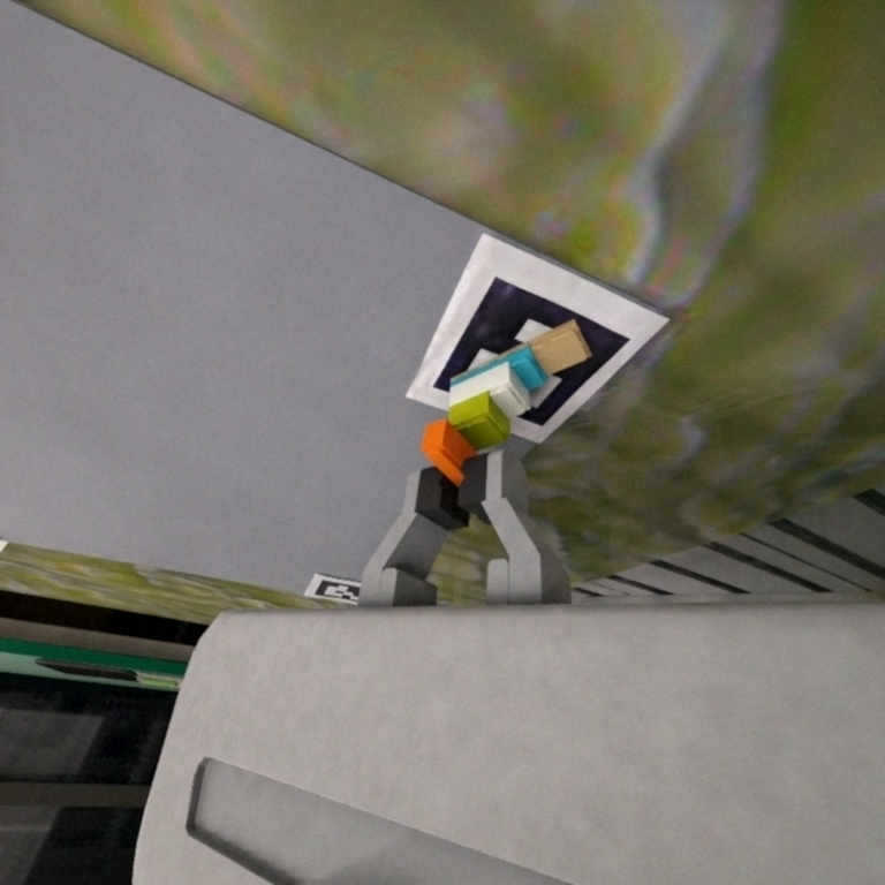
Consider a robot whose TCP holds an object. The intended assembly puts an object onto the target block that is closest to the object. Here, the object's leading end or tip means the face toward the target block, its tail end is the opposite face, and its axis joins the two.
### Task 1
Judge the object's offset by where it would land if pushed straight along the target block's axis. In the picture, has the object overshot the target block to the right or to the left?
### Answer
It has overshot to the left.
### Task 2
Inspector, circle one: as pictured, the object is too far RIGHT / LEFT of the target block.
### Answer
Left
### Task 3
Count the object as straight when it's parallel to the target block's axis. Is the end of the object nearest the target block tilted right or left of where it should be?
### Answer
right
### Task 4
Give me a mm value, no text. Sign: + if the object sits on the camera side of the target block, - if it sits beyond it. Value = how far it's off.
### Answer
-1.5
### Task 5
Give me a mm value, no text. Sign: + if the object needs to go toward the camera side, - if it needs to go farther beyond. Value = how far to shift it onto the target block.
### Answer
1.5
